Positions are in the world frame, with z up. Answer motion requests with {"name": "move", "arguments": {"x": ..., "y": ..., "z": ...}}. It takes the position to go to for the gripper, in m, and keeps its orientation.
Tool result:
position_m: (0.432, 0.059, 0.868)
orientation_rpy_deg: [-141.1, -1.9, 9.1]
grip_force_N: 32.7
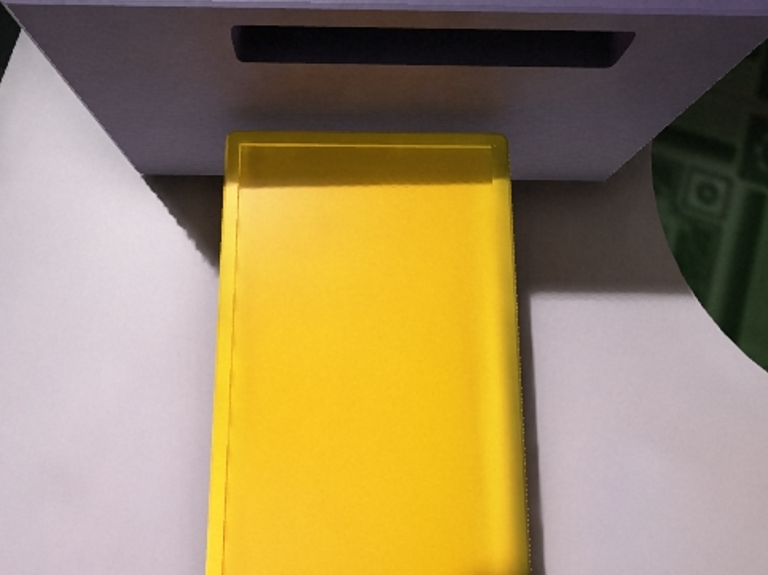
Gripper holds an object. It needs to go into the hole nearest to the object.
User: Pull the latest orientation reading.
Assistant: [-141.1, -1.9, 9.1]
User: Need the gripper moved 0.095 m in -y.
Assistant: {"name": "move", "arguments": {"x": 0.432, "y": -0.036, "z": 0.868}}
